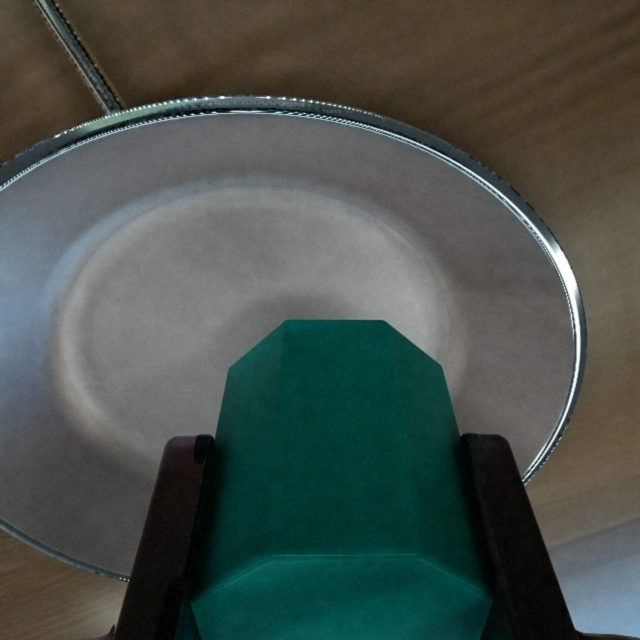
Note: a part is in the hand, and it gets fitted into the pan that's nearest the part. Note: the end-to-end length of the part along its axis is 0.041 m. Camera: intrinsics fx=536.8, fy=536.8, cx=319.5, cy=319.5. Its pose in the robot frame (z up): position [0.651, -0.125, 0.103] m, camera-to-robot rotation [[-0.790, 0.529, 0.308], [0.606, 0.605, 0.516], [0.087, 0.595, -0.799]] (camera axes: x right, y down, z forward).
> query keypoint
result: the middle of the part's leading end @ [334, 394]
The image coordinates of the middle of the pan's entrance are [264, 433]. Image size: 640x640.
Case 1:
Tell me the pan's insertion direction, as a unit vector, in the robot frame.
[0.00, 0.00, -1.00]
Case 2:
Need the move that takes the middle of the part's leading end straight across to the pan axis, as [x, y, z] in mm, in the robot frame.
[21.3, 4.8, 0.0]
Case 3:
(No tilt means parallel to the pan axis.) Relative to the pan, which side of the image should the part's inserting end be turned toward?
Left
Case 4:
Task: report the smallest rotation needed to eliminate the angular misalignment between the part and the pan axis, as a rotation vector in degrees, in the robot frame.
[-2, -5, 0]
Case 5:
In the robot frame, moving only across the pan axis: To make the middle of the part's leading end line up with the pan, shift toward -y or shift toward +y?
+y
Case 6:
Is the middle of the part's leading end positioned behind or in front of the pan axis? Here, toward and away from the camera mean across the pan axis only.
in front
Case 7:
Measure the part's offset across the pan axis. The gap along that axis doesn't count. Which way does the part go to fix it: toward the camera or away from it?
Away from the camera, 16 mm.
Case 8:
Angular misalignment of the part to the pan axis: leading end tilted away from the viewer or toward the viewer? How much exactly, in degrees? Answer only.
1 degree toward
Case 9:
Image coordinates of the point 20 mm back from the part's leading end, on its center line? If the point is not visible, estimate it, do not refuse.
[337, 487]
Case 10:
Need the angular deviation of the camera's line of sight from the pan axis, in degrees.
48
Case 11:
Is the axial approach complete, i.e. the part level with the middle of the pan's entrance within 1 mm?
no
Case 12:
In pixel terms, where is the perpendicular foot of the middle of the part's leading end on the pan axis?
[264, 458]
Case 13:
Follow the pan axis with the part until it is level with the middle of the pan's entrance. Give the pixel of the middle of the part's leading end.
[331, 371]
